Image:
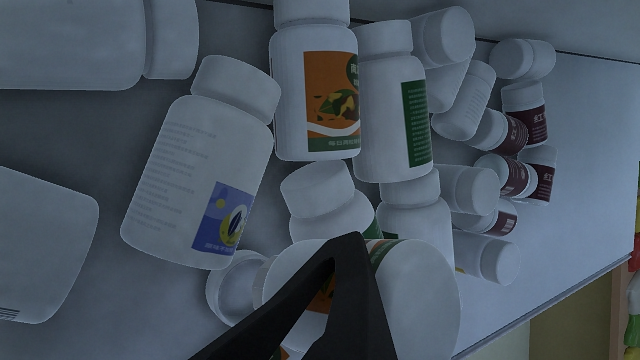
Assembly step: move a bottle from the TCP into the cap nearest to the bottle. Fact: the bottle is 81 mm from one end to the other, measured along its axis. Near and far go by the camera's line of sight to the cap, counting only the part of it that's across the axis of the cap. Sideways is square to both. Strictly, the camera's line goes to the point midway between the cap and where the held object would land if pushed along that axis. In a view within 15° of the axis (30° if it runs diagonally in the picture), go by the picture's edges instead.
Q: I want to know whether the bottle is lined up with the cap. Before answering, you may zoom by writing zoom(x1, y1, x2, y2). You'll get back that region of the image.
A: zoom(150, 0, 510, 360)
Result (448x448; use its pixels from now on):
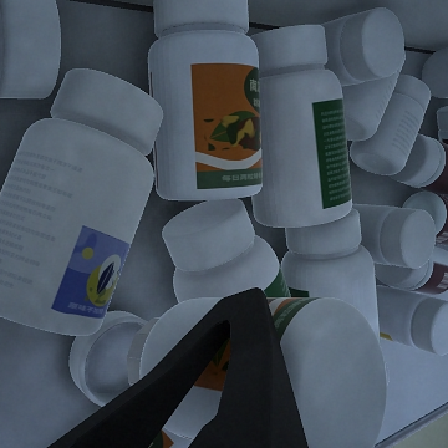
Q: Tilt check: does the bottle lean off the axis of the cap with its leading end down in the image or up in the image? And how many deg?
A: down, 13 deg
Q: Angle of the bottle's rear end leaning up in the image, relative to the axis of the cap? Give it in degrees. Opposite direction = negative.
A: 13
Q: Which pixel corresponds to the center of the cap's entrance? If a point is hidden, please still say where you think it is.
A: (125, 363)
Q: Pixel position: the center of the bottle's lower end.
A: (164, 360)
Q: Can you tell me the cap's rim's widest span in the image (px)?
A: 87 px
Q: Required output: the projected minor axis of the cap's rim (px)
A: 69 px
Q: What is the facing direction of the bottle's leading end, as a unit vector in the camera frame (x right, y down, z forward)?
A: [-0.66, 0.11, 0.75]
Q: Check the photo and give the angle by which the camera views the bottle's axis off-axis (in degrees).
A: 36 deg
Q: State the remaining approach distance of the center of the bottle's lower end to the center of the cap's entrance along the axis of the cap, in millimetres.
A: 29.2 mm
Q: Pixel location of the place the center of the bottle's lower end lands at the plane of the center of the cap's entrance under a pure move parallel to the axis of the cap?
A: (130, 339)
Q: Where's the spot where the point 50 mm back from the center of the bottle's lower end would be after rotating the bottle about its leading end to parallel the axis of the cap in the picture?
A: (248, 412)
